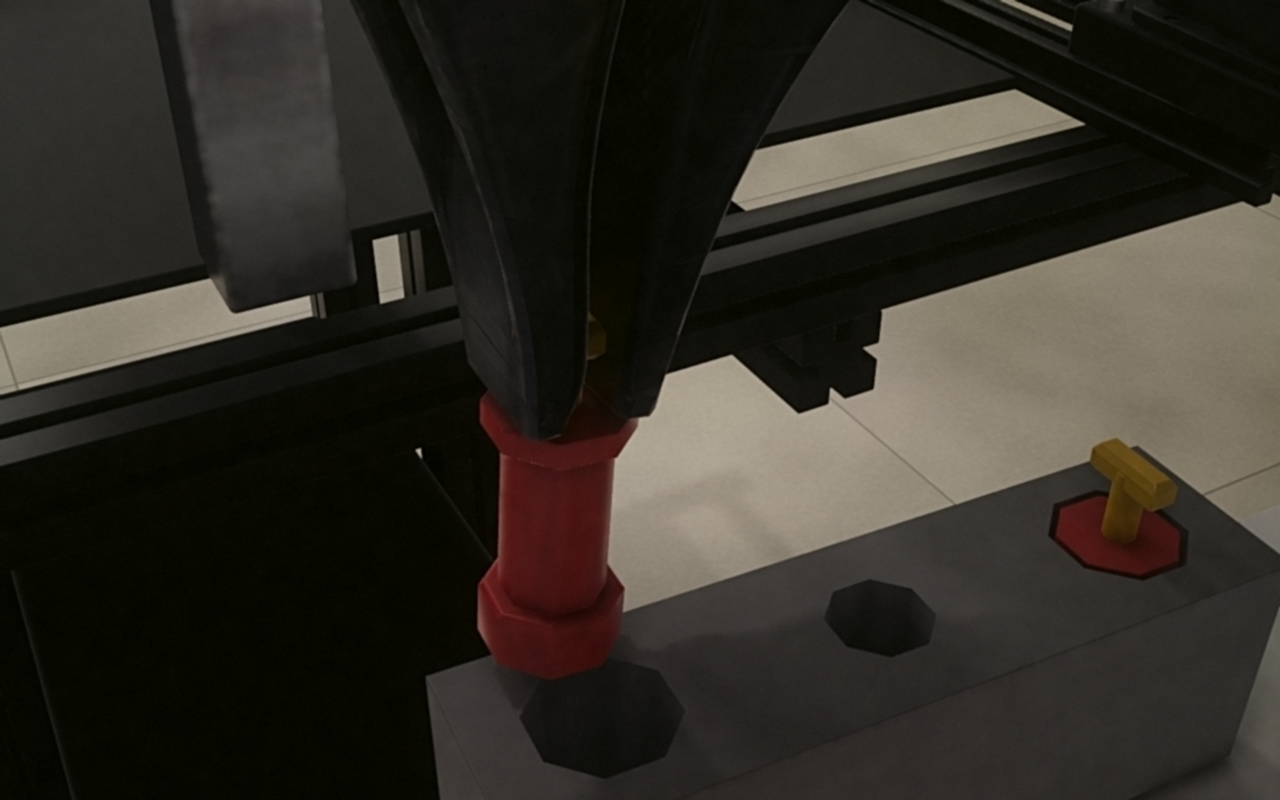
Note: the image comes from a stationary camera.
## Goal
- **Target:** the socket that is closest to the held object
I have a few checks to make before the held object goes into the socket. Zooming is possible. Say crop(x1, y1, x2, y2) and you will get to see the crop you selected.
crop(330, 200, 930, 800)
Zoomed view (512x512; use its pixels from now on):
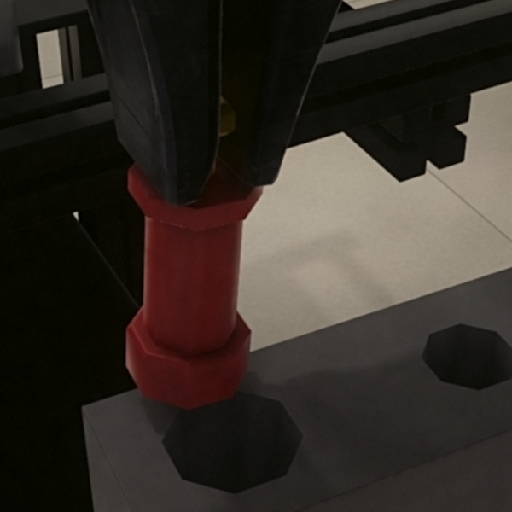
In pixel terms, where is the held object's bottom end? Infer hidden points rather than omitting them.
(187, 371)
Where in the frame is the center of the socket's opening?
(232, 438)
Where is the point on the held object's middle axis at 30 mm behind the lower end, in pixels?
(194, 225)
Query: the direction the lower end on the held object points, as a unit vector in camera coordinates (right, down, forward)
[-0.07, 0.84, 0.53]
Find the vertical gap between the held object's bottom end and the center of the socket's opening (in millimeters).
5.2 mm
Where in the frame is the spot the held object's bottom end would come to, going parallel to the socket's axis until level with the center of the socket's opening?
(188, 393)
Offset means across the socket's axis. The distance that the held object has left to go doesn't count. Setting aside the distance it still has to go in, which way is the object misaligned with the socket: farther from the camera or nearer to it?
Farther
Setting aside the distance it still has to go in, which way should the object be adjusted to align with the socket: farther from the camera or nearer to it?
Nearer
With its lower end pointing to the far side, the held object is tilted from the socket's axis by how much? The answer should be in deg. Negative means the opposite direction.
-1
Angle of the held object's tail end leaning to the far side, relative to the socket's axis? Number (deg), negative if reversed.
1
